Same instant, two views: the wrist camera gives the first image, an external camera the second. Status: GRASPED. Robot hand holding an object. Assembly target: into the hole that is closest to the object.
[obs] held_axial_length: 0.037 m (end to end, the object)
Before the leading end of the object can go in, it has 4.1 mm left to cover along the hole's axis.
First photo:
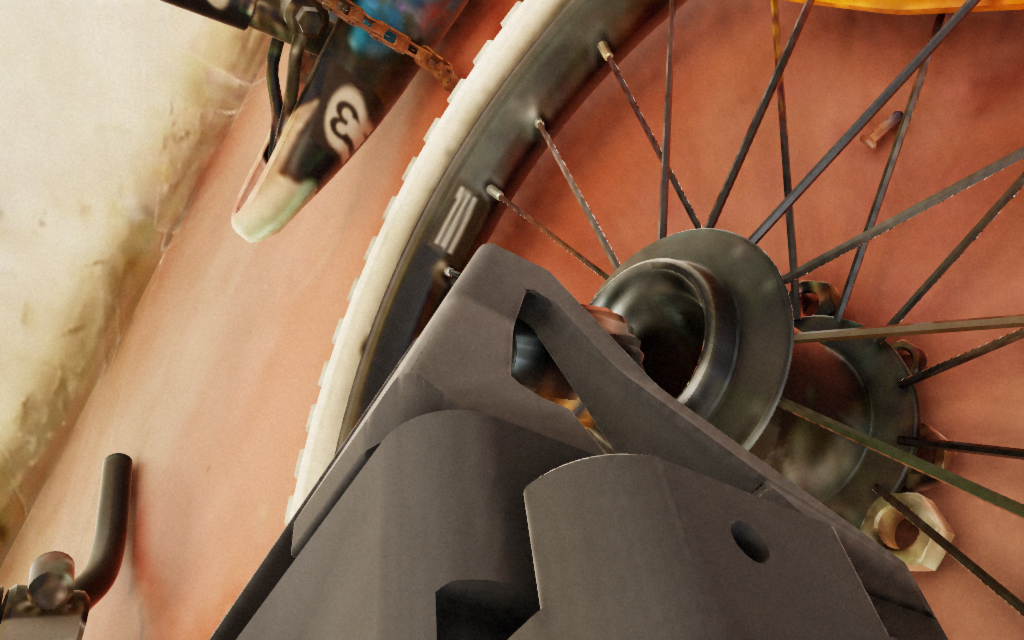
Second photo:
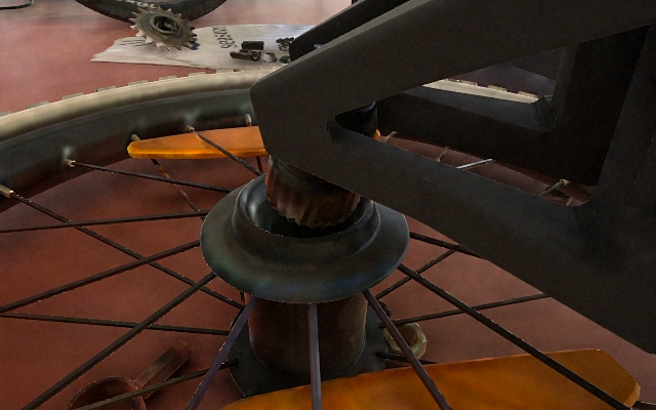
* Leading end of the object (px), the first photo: [602, 368]
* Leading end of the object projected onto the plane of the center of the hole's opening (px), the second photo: [310, 211]
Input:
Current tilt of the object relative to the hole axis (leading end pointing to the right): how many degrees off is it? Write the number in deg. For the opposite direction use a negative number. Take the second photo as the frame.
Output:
-10
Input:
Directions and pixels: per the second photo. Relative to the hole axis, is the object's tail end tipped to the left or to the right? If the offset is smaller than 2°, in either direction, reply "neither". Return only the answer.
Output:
Right
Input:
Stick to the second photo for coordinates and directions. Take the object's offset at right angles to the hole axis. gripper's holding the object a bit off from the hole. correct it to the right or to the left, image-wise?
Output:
to the left
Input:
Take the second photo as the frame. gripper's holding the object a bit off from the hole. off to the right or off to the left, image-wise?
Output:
to the right
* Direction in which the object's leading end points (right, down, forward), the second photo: [-0.20, 0.71, 0.68]
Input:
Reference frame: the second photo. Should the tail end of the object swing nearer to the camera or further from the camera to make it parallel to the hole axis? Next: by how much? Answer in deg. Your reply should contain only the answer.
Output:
10° further
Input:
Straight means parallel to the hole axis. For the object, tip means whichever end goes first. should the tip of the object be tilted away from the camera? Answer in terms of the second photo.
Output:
no
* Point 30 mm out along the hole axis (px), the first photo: [521, 289]
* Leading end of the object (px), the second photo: [310, 198]
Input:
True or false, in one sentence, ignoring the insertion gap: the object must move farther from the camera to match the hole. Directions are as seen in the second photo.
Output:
True, it must move farther from the camera.
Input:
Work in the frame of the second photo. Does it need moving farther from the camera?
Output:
Yes.
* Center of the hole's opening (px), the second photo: [305, 197]
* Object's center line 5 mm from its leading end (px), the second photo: [314, 183]
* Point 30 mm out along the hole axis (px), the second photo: [304, 90]
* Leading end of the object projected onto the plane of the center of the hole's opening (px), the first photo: [616, 375]
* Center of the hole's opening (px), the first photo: [632, 345]
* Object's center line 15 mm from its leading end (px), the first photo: [547, 362]
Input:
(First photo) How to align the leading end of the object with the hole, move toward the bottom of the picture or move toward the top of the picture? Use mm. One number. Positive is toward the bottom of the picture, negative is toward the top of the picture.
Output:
-7
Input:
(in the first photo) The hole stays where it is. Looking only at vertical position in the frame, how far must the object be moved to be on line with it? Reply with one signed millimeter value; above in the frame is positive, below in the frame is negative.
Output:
+7 mm
